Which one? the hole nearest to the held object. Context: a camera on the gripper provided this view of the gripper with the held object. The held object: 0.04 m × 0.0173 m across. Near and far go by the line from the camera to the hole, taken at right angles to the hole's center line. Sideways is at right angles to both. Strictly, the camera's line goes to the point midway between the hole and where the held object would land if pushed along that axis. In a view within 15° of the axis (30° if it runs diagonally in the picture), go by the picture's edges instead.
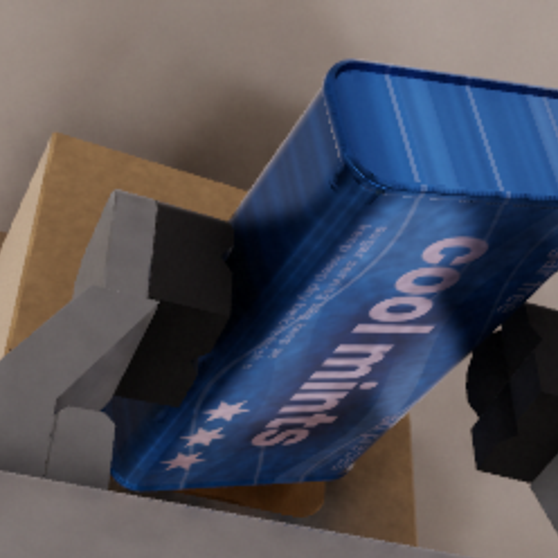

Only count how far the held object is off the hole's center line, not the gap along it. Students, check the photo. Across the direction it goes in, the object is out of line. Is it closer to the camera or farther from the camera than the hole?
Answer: Farther

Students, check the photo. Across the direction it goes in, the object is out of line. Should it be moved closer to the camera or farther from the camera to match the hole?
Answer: Closer

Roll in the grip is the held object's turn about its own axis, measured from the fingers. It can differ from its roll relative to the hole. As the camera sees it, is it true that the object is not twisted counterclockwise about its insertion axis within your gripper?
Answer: No

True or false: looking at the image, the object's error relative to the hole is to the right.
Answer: True

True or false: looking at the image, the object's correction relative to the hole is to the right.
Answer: False

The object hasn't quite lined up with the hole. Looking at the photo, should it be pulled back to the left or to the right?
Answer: It should be pulled back to the left.

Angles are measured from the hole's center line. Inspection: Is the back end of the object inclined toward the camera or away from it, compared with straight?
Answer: The back end is inclined 6° toward the camera.

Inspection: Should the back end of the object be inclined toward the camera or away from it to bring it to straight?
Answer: The back end should be inclined 6° away from the camera.

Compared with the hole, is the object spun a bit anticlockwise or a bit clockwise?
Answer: anticlockwise
